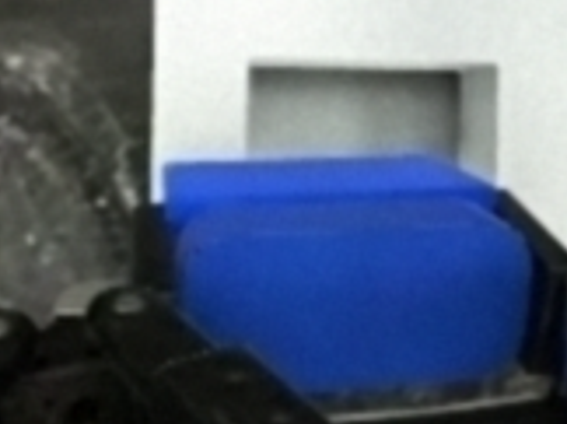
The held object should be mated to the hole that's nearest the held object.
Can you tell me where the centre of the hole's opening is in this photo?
(375, 125)
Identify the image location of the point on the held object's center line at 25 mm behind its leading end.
(323, 256)
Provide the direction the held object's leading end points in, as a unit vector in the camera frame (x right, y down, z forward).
[0.00, -0.10, 1.00]
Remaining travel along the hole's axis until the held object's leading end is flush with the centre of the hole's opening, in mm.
Unclear from nearly end-on: probably 2 to 24 mm. A side view would help.
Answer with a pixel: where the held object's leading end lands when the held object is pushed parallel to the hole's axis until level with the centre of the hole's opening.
(295, 218)
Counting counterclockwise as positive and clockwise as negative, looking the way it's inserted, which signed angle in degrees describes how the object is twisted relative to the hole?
2°
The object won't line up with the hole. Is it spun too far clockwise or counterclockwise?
It's spun 2° too far counterclockwise.
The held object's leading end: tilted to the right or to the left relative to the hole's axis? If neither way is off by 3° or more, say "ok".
Left
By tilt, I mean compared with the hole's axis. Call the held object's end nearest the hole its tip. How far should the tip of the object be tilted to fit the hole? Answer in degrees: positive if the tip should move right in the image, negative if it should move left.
+5°
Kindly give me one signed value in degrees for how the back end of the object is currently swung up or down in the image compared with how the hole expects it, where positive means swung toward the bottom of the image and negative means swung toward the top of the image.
+7°
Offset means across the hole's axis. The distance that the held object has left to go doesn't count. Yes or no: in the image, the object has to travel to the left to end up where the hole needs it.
No
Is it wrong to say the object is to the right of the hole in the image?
Yes
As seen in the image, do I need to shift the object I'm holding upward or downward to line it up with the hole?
upward
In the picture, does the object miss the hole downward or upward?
It misses downward in the picture.
